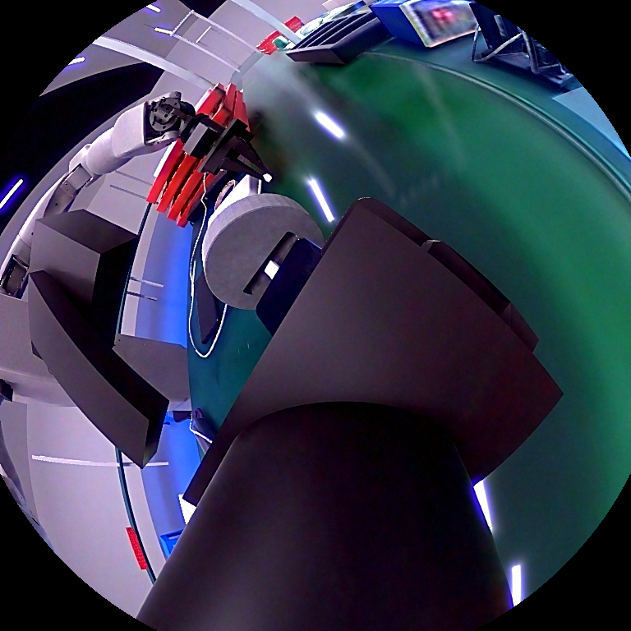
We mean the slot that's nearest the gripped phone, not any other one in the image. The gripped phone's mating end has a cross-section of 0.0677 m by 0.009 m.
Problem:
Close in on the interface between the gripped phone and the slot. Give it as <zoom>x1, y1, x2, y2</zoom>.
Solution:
<zoom>200, 210, 350, 360</zoom>
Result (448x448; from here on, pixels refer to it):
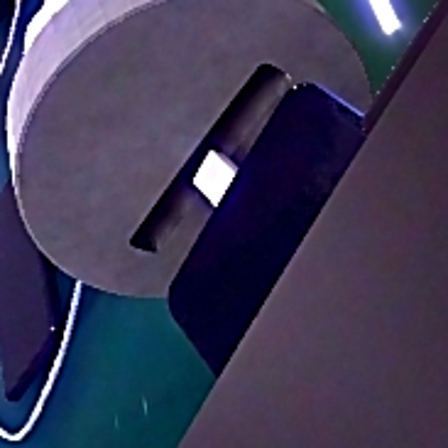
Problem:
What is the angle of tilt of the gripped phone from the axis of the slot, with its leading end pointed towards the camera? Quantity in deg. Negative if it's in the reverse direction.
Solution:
-3.0
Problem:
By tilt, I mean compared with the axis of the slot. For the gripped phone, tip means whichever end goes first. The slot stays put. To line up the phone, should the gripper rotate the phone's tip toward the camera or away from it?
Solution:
Rotate the tip 3.0° toward the camera.
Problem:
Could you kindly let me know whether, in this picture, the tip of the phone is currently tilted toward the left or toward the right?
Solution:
The tip is tilted toward the left.
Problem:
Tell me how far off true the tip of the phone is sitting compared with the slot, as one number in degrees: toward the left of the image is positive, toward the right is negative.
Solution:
11.5°
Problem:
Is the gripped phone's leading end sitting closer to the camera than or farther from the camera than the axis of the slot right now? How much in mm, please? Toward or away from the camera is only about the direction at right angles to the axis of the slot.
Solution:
0 mm
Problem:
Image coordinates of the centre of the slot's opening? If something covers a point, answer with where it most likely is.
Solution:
(204, 163)
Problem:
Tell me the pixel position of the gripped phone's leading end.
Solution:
(207, 167)
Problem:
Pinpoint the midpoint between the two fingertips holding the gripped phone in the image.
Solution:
(431, 396)
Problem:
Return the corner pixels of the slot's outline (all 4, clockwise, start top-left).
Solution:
(263, 60), (293, 77), (156, 254), (126, 244)
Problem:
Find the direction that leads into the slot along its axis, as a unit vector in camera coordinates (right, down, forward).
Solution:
[-0.42, -0.72, 0.55]
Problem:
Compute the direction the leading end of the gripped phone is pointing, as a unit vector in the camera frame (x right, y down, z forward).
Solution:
[-0.58, -0.59, 0.57]
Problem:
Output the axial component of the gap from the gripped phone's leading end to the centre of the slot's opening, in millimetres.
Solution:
2 mm
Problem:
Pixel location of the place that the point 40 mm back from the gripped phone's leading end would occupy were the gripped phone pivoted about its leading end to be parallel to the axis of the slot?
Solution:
(254, 261)
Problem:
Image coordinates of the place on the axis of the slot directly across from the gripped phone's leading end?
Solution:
(207, 168)
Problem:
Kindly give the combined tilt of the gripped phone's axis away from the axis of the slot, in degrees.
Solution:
11.9°
